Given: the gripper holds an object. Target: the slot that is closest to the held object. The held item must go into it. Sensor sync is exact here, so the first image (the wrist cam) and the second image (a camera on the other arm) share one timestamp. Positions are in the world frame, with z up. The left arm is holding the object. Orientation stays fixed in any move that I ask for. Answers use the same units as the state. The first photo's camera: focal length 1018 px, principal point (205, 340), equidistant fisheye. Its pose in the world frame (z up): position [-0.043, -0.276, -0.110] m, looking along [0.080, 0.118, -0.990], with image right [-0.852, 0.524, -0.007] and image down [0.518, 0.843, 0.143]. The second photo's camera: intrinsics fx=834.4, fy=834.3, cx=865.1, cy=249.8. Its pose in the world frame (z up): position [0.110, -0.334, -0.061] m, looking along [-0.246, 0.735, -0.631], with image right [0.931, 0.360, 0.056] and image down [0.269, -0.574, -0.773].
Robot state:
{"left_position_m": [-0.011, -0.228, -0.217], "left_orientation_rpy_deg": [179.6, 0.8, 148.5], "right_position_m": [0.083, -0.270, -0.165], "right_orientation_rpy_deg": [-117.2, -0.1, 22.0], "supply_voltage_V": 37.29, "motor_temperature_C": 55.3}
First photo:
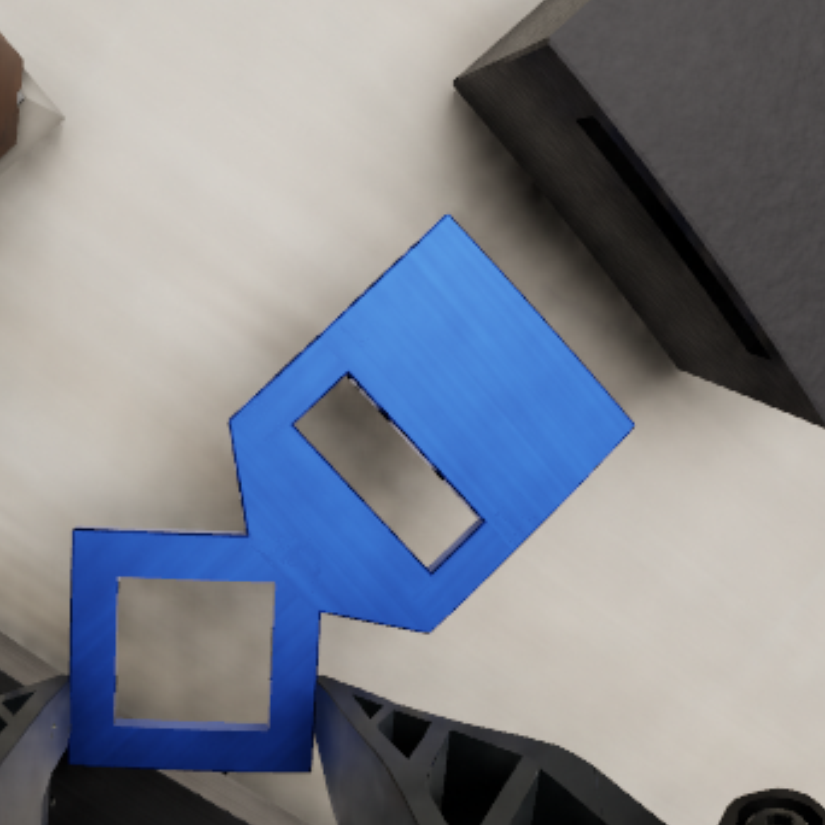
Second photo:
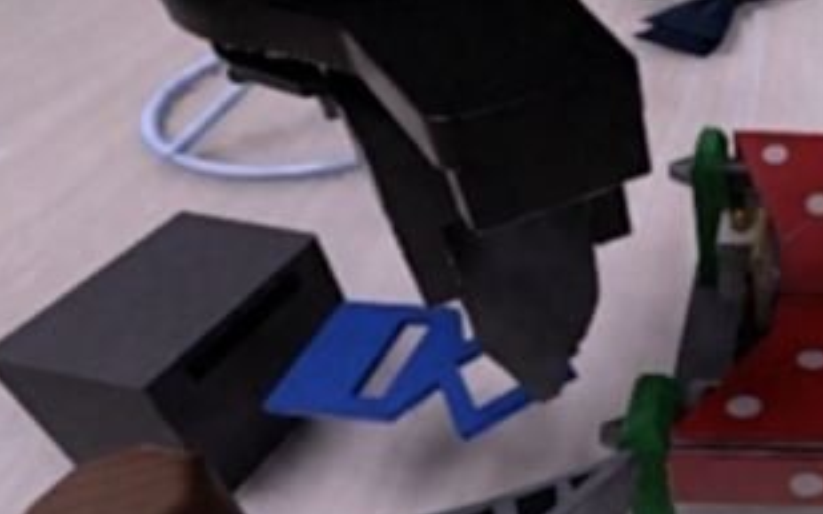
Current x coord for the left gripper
-0.011 m
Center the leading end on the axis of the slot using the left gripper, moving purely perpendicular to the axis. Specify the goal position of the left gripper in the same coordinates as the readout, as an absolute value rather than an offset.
[-0.012, -0.225, -0.214]
